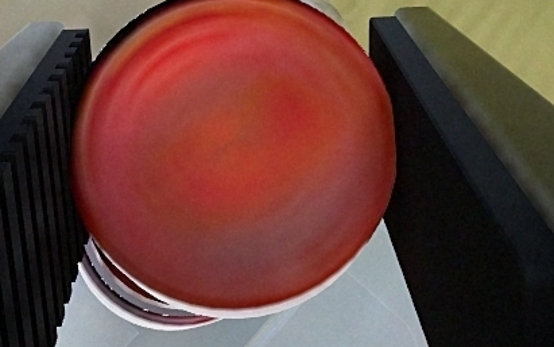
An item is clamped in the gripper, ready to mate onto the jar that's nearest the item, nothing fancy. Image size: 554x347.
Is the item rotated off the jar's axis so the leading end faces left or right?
right
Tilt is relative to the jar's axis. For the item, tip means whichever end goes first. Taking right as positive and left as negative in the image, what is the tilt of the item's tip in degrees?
10°
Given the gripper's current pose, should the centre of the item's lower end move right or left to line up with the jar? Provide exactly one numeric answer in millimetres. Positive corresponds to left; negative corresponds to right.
2.5
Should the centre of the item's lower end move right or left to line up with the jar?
left
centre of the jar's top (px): [188, 203]
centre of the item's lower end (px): [234, 164]
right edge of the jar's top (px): [287, 206]
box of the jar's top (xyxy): [85, 106, 286, 306]
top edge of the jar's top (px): [189, 105]
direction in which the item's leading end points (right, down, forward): [0.01, 0.23, 0.97]
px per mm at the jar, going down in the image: 7.2
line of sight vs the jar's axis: 10 deg
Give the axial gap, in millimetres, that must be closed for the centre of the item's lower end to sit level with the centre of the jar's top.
Can't tell exactly from nearly end-on: probably 24 to 39 mm. A look from the side would help.
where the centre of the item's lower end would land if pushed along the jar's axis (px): [205, 202]
